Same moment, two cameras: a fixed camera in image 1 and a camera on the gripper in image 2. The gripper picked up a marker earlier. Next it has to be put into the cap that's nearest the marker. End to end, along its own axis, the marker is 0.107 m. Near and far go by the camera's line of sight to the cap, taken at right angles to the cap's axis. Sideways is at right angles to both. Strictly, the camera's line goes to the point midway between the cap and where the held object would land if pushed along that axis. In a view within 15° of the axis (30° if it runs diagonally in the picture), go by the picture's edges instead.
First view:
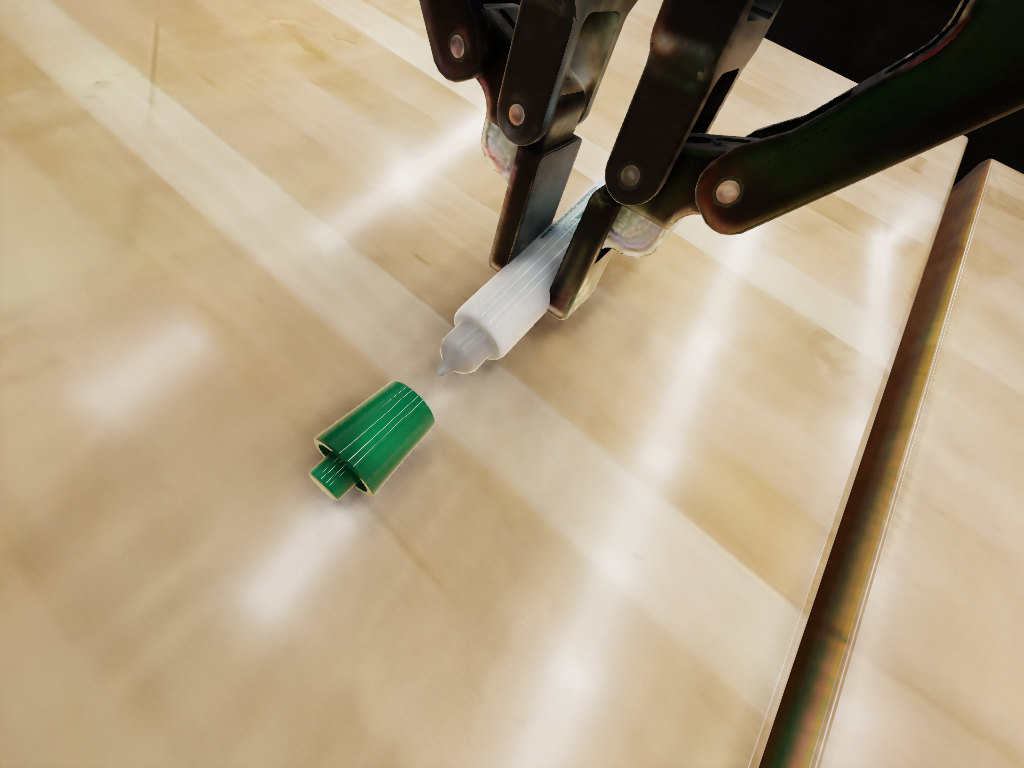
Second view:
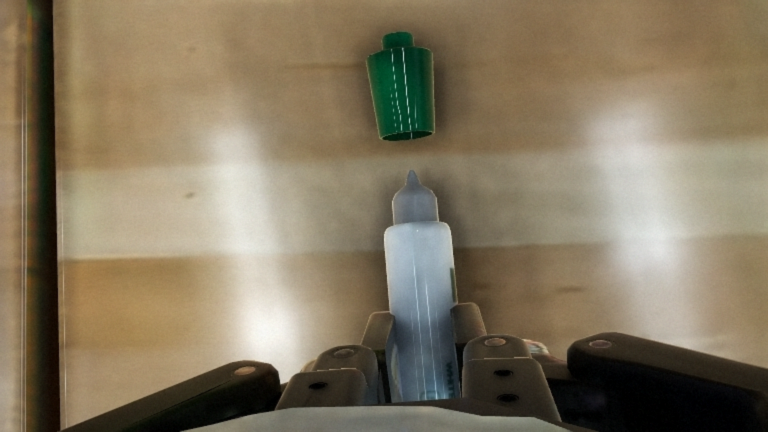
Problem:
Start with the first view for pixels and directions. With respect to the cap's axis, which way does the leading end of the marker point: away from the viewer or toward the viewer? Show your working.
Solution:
Leading end at (438, 375)
50 mm back along its center line: (550, 264)
If it were straight, that would be at (545, 277)
The difference has a component of 13.0 px toward the viewer
At about 2.33 px/mm, that's 13.0 / 2.33 = 5.6 mm
Its rear end leans asin(5.6 / 50) = 6° that way, so its leading end points away from the viewer
Answer: away

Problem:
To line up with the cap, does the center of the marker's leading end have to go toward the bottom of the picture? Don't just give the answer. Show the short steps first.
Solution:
Leading end at (438, 375), cap at (412, 404)
Gap along the axis ≈ 9.6 mm
Pushed straight in, it lands at (411, 400)
Its miss has a component of 3.7 px toward the top of the picture
Scale that way ≈ 4.11 px/mm
Offset = 3.7 / 4.11 = 0.9 mm
Answer: yes

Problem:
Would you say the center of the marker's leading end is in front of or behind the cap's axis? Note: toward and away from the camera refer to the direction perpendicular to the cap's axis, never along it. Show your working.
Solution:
The first view: leading end at (438, 375), cap at (412, 404)
The second view: leading end at (411, 170), cap at (407, 135)
Let g be the gap along the axis, d the offset away from the first view's camera, and s the offset downward in the first view
s ≈ -0.9 mm
In the first view it looks 9.5 mm out along the axis: 0.94 g - 0.33 d = 9.5
In the second view it looks 9.2 mm out along the axis: 0.99 g + 0.15 d + 0.06 s = 9.2
Solving: g = 9.6 mm, d = -1.5 mm
Answer: in front

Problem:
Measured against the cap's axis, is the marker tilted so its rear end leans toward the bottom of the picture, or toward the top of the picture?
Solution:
up
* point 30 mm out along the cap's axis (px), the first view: (487, 334)
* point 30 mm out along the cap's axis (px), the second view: (418, 246)
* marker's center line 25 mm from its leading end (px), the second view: (419, 263)
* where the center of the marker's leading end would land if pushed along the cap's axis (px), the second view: (408, 134)

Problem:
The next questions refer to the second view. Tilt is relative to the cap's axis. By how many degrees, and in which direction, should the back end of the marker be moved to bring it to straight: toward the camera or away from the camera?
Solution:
7°, away from the camera
